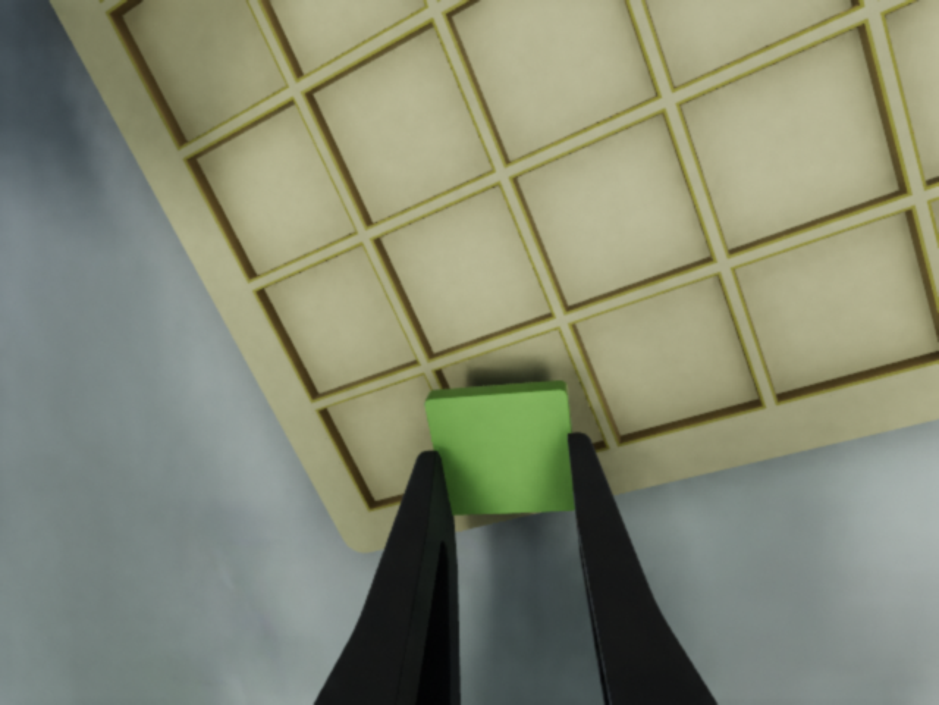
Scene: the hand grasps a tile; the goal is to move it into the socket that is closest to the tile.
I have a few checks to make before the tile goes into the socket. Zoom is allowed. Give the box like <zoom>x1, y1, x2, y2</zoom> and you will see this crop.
<zoom>400, 260, 680, 540</zoom>
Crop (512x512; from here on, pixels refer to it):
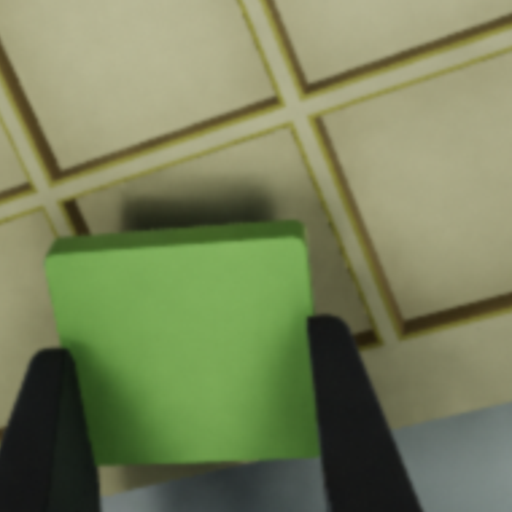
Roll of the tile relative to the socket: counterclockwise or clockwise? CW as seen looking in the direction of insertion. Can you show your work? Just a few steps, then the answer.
Across its leading end, its midline runs from (70, 344) to (318, 330)
Matched to the socket, that would run from (81, 372) to (310, 300)
So it's rolled about 16° clockwise
So: Clockwise
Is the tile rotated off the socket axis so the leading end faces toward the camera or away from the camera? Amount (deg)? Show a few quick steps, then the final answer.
If it were straight, the tile would be seen about 31° from end-on
It's seen about 32° from end-on
Its back end leans 32 - 31 = 1° away from the camera, so its leading end points toward the camera
So: Toward, 1 degree
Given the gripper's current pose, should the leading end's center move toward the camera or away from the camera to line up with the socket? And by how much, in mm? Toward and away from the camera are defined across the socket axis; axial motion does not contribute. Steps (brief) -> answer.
Leading end at (192, 337), socket at (218, 272)
Gap along the axis ≈ 11.8 mm
Pushed straight in, it lands at (213, 285)
Its miss has a component of 14.5 px away from the camera
Scale that way ≈ 8.11 px/mm
Offset = 14.5 / 8.11 = 1.8 mm
So: Toward, 1.8 mm
